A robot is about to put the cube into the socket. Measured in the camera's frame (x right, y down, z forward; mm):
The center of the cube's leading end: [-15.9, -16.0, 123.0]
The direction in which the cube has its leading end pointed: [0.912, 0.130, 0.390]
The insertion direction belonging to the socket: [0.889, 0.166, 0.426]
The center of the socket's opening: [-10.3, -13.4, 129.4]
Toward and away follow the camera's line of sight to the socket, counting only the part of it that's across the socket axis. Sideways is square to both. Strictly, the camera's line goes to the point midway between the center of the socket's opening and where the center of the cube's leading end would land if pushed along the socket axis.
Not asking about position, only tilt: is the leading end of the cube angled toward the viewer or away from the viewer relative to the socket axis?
toward
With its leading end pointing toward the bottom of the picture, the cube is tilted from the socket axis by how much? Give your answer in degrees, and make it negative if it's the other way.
-2
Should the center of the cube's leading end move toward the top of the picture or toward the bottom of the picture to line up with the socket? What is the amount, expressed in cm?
down, 0.18 cm
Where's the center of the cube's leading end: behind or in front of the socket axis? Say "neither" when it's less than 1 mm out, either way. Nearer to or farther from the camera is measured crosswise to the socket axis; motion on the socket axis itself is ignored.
in front
